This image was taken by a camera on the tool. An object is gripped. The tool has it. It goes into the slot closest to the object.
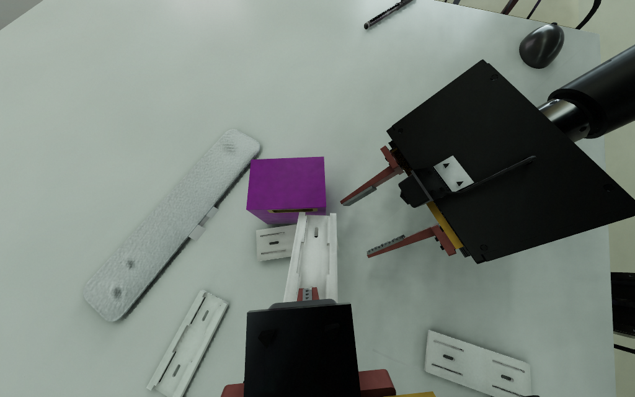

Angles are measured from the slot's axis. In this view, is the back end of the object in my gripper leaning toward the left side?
Yes

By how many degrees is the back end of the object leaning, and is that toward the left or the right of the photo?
7°, toward the left.

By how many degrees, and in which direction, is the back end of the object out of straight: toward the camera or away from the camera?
28°, toward the camera

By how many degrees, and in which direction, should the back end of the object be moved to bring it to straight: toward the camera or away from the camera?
28°, away from the camera

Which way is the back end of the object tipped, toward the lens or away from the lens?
Toward the lens

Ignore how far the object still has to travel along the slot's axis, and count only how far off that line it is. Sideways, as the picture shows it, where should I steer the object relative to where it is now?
Further left

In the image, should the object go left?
Yes
